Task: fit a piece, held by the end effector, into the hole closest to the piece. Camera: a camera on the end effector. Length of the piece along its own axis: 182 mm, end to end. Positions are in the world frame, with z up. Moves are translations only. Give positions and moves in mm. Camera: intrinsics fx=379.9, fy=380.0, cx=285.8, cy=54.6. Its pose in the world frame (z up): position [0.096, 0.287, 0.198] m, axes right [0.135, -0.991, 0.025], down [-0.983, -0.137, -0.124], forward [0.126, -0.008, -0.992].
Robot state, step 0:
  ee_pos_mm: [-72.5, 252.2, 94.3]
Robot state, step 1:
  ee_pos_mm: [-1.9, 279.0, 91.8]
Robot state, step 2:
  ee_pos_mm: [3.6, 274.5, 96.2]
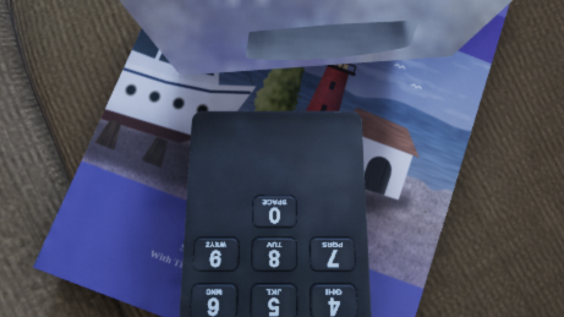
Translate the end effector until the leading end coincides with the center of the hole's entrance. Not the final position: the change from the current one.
[21.5, -12.1, 1.8]
